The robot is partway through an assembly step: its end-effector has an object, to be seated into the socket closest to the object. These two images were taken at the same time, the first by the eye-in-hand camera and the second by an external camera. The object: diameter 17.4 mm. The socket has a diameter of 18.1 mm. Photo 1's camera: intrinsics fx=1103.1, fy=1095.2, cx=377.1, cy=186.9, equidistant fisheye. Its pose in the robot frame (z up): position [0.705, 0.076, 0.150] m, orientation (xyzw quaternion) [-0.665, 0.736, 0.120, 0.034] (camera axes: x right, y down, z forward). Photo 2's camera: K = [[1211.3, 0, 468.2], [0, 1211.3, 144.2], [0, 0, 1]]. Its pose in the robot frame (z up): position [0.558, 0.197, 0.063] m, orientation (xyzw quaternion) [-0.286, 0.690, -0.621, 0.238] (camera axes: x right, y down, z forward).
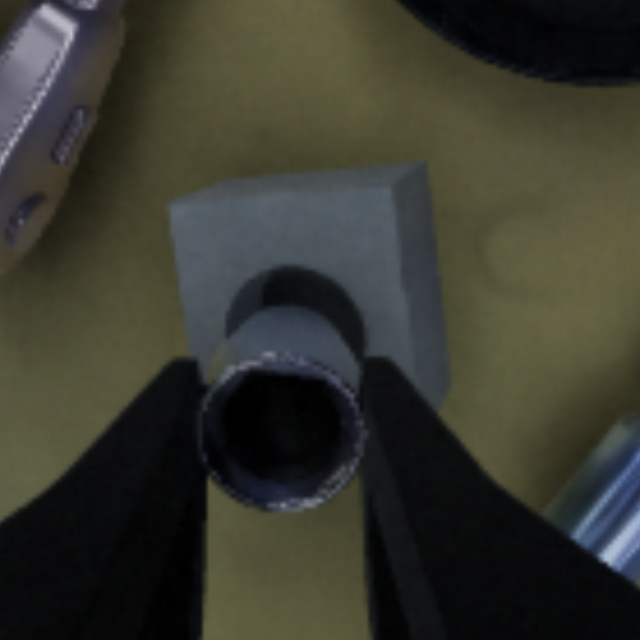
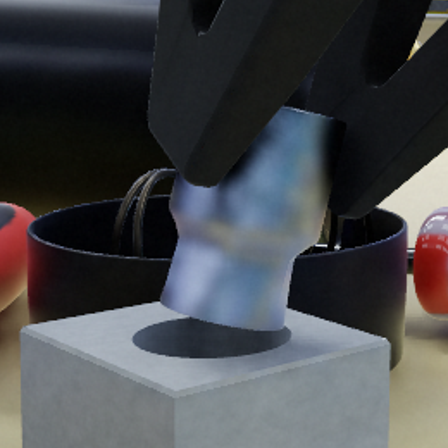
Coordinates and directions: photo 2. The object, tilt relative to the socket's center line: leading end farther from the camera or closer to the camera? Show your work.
If it were straight, the object would be seen about 75° from end-on
It's seen about 82° from end-on
Its back end leans 82 - 75 = 7° farther from the camera, so its leading end points closer to the camera
Answer: Closer
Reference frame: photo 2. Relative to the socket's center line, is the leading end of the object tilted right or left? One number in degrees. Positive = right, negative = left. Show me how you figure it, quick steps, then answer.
Leading end at (221, 315)
20 mm back along its center line: (263, 145)
If it were straight, that would be at (222, 141)
The difference has a component of 41.7 px right
At about 8.95 px/mm, that's 41.7 / 8.95 = 4.7 mm
Its back end leans asin(4.7 / 20) = 14° that way, so its leading end points left
Answer: -14
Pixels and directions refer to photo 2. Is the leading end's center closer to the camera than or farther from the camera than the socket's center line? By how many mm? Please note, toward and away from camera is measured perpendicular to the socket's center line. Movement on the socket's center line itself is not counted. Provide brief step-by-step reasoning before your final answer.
Photo 2: leading end at (221, 315), socket at (213, 335)
Photo 1: leading end at (287, 361), socket at (294, 337)
Let g be the gap along the axis, d the offset away from photo 2's camera, and s the offset to the right in photo 2
s ≈ 1.0 mm
In photo 2 it looks 2.3 mm out along the axis: 0.96 g + 0.27 d = 2.3
In photo 1 it looks 2.5 mm out along the axis: 0.38 g - 0.88 d - 0.28 s = 2.5
Solving: g = 2.9 mm, d = -1.9 mm
Answer: 1.9 mm closer
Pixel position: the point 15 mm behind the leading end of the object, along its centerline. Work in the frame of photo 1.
(283, 402)
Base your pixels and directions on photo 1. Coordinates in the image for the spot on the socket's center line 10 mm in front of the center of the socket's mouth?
(269, 360)
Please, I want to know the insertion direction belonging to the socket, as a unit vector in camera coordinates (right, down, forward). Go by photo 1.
[0.21, -0.13, 0.97]
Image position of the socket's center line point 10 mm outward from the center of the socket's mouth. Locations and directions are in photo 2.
(213, 250)
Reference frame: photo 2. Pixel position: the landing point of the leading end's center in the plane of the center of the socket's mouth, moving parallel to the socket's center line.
(221, 340)
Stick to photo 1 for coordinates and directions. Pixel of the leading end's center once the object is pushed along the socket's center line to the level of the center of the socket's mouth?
(294, 354)
